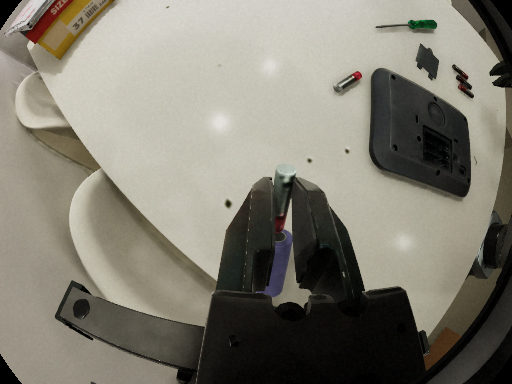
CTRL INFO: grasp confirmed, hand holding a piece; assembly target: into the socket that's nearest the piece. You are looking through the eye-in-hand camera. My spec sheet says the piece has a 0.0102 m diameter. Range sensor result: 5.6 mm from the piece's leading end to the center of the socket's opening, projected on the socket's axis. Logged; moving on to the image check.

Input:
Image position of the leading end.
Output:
(275, 228)
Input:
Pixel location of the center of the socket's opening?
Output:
(275, 235)
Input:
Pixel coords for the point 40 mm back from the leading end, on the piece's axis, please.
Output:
(285, 175)
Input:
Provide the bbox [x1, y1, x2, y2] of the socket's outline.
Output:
[266, 230, 285, 241]
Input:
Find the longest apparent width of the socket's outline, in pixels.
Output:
19 px
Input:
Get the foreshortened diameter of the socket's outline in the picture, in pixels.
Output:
10 px
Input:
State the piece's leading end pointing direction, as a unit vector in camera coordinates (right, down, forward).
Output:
[-0.06, 0.77, 0.64]
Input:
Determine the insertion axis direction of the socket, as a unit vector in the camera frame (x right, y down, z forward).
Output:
[-0.07, 0.92, 0.38]
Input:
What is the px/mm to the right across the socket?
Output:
1.6
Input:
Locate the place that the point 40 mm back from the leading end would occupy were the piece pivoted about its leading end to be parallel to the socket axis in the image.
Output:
(282, 165)
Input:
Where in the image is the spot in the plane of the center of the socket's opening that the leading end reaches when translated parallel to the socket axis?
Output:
(274, 235)
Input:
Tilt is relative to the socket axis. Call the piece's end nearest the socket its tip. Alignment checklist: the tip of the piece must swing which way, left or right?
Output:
right
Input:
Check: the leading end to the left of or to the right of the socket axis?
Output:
left
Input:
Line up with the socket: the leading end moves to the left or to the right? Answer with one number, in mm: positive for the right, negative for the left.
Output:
1.0
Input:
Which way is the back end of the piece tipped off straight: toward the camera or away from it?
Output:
The back end is tipped toward the camera.
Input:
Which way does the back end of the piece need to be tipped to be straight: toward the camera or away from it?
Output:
The back end needs to be tipped away from the camera.
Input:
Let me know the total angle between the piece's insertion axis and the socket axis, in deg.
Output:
17.6°
